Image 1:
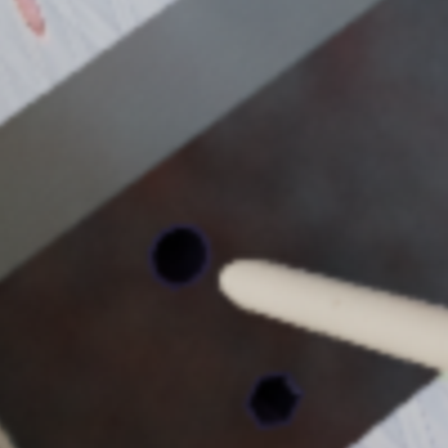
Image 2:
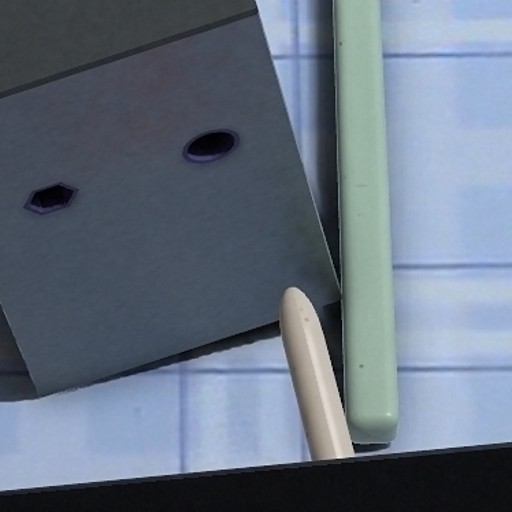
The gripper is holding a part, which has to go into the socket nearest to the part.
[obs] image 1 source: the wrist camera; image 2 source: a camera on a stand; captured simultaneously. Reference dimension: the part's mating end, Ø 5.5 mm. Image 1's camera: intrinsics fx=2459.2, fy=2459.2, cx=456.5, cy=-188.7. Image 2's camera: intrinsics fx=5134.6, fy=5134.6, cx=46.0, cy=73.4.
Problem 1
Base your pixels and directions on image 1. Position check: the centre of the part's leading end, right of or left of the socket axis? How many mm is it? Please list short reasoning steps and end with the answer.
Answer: Leading end at [225, 276], socket at [179, 256]
Gap along the axis ≈ 23.5 mm
Pushed straight in, it lands at [160, 231]
Its miss has a component of 19.8 px left
Scale that way ≈ 8.32 px/mm
Offset = 19.8 / 8.32 = 2.4 mm
So: Left, 2.4 mm

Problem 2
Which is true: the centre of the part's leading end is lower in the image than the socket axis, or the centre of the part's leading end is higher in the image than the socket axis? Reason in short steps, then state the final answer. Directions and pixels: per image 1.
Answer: Leading end at [225, 276], socket at [179, 256]
Gap along the axis ≈ 23.5 mm
Pushed straight in, it lands at [160, 231]
Its miss has a component of 26.6 px up in the image
Scale that way ≈ 8.53 px/mm
Offset = 26.6 / 8.53 = 3.1 mm
So: Higher

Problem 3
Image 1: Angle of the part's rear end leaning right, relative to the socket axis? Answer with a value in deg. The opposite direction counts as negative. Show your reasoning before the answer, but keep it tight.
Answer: Leading end at [225, 276]
30 mm back along its center line: [385, 322]
If it were straight, that would be at [327, 346]
The difference has a component of 61.0 px right
At about 9.69 px/mm, that's 61.0 / 9.69 = 6.3 mm
Its rear end leans asin(6.3 / 30) = 12° that way, so its leading end points left
So: 12

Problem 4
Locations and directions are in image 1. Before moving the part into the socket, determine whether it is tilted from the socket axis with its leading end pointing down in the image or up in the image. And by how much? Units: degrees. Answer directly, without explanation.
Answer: Down, 3°

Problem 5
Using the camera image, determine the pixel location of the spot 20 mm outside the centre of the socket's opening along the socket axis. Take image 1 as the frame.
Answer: [236, 295]

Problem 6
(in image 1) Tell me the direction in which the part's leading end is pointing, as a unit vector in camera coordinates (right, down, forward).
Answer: [-0.59, 0.00, 0.81]

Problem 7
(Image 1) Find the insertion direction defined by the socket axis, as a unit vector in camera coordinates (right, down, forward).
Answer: [-0.41, -0.05, 0.91]

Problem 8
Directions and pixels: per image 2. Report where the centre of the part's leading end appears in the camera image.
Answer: [290, 287]

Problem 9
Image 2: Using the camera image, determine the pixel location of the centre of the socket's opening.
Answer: [211, 146]

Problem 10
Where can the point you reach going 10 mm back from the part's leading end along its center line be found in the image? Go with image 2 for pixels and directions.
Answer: [308, 361]

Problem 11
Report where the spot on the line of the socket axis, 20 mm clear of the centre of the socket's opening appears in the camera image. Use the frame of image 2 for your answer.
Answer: [253, 275]

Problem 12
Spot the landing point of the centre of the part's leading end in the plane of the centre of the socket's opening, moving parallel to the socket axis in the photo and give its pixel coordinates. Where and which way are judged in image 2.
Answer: [239, 135]

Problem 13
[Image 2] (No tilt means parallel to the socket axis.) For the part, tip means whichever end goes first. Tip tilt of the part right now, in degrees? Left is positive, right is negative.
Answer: -4°

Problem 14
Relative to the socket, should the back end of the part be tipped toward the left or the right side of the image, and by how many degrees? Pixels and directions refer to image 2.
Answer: Toward the right side, 4 degrees
